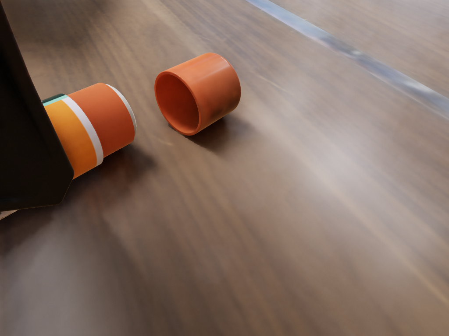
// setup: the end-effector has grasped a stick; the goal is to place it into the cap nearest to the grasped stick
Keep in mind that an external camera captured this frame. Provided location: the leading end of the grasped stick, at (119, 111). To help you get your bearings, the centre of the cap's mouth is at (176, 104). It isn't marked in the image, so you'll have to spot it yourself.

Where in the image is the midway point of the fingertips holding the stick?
(40, 162)
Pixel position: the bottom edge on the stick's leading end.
(133, 138)
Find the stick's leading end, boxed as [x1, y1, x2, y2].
[100, 83, 138, 138]
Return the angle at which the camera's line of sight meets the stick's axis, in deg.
65.0 degrees
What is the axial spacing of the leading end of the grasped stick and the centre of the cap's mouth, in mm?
18.8 mm
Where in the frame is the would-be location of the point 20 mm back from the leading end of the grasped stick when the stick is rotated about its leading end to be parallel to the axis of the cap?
(70, 134)
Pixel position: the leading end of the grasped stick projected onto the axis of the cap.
(138, 125)
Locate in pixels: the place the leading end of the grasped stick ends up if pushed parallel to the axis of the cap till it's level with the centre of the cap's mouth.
(157, 93)
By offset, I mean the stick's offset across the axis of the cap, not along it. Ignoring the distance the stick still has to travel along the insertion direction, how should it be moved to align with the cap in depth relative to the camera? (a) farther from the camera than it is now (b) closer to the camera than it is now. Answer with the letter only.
b
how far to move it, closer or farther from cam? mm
closer, 9.1 mm
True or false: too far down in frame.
False
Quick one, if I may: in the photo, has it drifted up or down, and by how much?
Up, 7.4 mm
